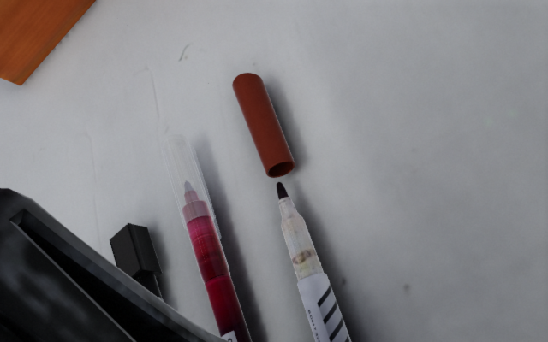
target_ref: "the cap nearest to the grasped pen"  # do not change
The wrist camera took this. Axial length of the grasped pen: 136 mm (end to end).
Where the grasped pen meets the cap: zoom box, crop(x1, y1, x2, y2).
crop(240, 120, 360, 240)
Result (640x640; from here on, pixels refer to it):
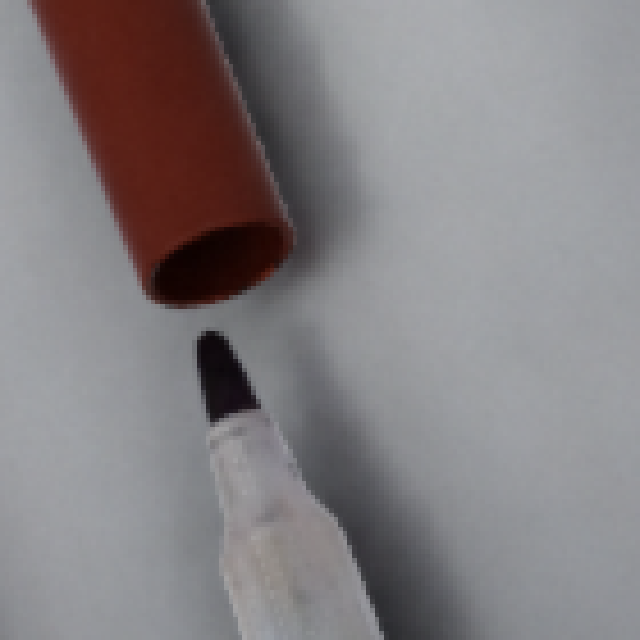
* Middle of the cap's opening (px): [219, 265]
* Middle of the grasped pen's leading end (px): [206, 333]
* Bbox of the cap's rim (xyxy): [154, 226, 284, 303]
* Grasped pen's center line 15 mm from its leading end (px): [275, 531]
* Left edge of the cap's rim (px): [154, 290]
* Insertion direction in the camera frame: [-0.32, -0.83, 0.46]
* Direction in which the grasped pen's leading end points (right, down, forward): [-0.29, -0.84, 0.46]
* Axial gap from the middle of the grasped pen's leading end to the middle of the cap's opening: 3.5 mm
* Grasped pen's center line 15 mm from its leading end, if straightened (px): [282, 529]
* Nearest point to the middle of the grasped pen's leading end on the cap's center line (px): [237, 310]
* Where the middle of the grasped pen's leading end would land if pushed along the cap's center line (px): [189, 289]

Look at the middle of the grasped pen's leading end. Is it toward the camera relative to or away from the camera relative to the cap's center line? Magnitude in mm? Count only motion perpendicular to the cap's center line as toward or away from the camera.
1.6 mm away

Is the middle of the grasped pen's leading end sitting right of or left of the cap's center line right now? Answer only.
Left

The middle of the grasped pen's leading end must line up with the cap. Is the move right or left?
Right

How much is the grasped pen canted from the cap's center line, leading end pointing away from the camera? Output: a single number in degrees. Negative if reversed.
0

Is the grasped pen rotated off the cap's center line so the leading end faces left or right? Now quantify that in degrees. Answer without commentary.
2° right

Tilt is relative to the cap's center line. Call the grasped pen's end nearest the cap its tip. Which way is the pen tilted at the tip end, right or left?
Right
